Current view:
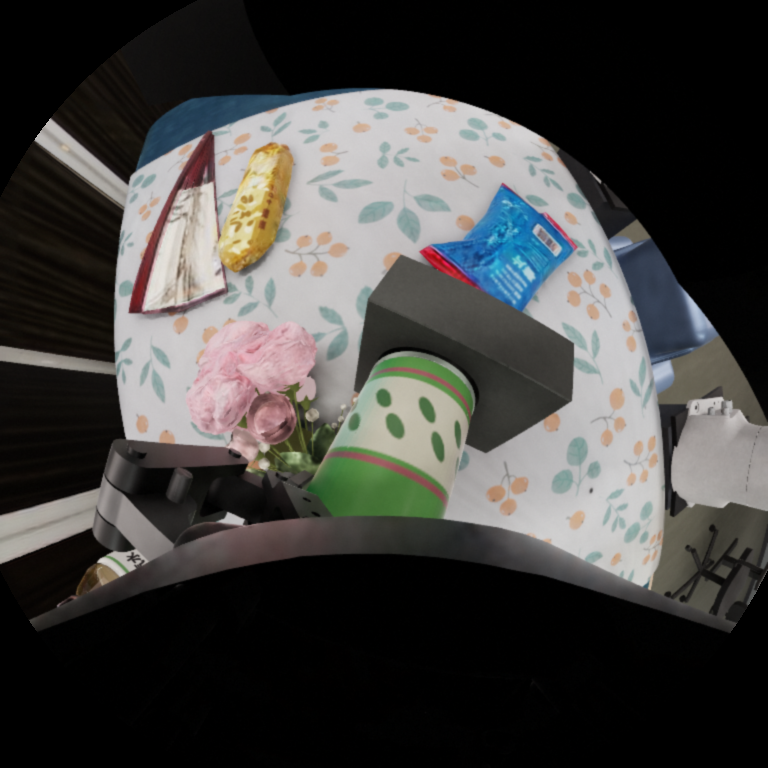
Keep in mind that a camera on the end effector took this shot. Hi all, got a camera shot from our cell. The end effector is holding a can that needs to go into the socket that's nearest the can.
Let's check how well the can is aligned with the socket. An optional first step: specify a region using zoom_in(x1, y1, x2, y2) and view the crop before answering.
zoom_in(270, 270, 530, 530)
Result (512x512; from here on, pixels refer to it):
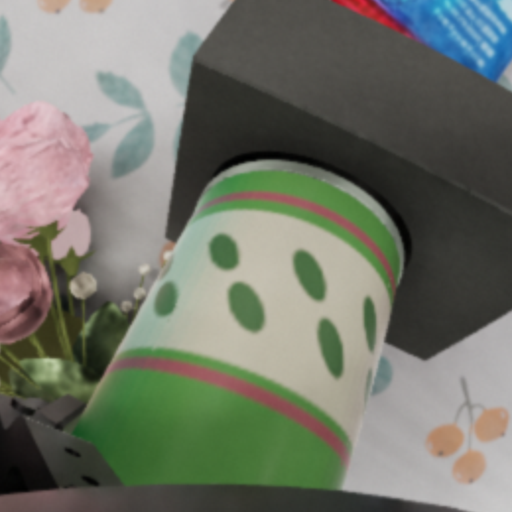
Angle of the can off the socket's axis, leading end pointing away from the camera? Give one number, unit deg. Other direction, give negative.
9
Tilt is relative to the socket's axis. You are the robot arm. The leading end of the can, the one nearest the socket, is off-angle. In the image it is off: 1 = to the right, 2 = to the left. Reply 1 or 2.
2
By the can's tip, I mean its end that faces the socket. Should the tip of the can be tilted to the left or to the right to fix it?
The tip should be tilted to the right.
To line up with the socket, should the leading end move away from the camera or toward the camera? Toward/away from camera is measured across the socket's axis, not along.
Away
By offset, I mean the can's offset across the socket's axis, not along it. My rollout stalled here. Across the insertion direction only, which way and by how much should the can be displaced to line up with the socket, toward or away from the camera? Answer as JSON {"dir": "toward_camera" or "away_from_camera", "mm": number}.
{"dir": "away_from_camera", "mm": 5.6}
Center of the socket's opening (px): (307, 227)
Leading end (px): (297, 243)
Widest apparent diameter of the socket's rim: 214 px
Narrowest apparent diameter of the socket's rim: 115 px
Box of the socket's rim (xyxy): [209, 151, 411, 286]
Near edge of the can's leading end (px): (327, 170)
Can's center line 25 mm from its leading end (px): (273, 307)
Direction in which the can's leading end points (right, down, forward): [0.36, -0.70, 0.61]
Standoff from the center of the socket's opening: 1.03 cm
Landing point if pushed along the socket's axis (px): (309, 217)
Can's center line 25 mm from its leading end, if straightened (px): (267, 312)
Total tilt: 10°
